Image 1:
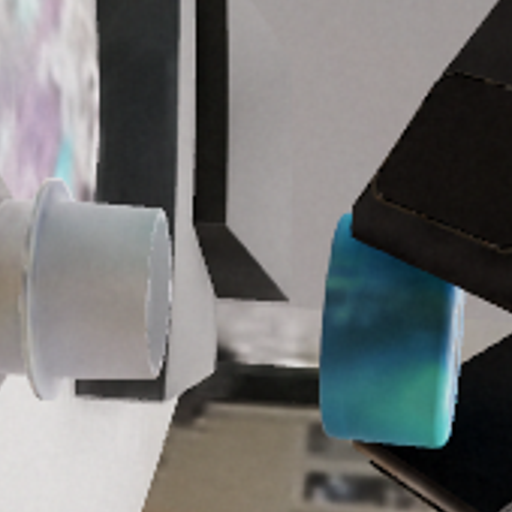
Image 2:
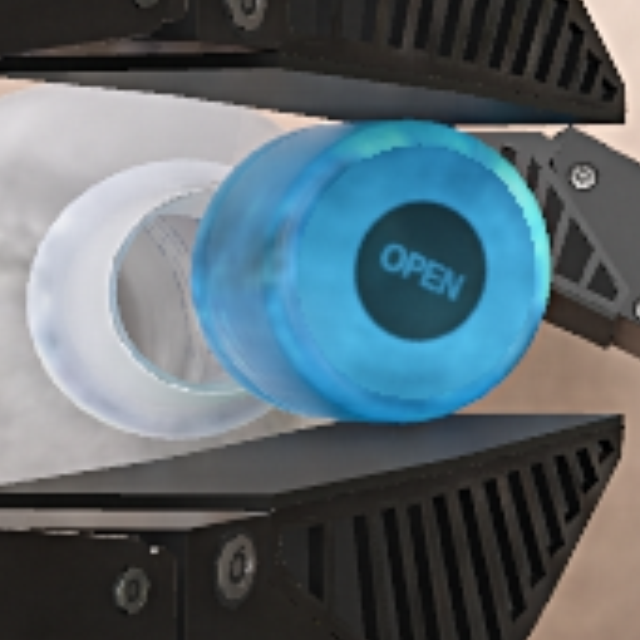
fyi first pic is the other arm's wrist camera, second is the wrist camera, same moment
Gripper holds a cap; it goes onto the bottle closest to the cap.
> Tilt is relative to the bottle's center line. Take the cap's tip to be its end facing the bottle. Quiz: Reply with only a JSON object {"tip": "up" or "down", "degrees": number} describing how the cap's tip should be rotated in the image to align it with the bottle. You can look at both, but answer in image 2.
{"tip": "down", "degrees": 4}
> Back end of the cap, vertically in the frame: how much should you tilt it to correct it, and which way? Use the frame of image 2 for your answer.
4°, up
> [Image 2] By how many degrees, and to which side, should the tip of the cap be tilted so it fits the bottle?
10° to the right
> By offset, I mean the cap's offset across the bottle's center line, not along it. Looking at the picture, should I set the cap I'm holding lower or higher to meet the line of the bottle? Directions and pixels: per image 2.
lower
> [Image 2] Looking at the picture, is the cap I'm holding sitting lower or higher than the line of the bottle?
higher
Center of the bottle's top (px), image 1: (159, 294)
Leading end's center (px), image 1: (339, 325)
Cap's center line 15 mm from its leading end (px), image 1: (444, 334)
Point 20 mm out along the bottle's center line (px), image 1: (294, 301)
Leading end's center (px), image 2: (340, 270)
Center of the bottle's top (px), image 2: (221, 290)
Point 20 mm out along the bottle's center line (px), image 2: (271, 278)
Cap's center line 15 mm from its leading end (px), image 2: (412, 270)
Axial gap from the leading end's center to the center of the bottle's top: 26.6 mm
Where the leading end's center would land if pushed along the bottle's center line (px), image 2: (268, 286)
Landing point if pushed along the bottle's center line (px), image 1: (154, 314)
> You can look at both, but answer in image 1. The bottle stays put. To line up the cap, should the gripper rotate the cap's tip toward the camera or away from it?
Rotate the tip 11° toward the camera.
